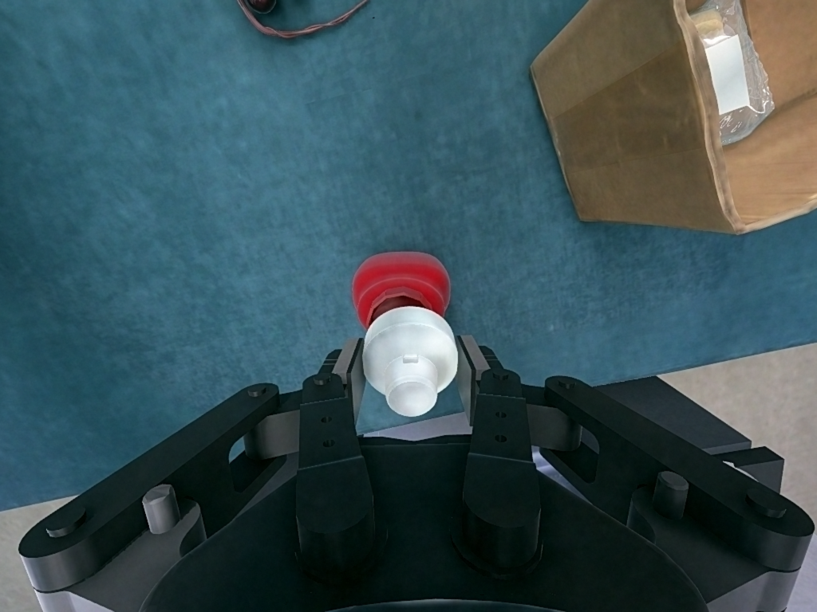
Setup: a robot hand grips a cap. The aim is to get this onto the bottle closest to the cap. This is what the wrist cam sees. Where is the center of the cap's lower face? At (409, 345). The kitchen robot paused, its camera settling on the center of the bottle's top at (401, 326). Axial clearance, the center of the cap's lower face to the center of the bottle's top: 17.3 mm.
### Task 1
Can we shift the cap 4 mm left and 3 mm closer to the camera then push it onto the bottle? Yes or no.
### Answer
No. Swing the cap's tail end 12° closer to the camera, pivoting on its leading end. Then make that move, and slide it straight on.
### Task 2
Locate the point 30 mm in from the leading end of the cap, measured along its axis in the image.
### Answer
(411, 389)
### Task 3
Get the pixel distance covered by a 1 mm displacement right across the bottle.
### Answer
2.0
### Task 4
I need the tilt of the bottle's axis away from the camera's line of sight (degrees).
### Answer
20°
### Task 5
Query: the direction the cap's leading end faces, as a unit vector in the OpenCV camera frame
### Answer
[-0.02, -0.48, 0.88]
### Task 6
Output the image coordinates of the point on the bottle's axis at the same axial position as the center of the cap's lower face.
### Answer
(400, 339)
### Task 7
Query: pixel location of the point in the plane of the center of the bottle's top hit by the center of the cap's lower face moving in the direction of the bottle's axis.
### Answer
(408, 331)
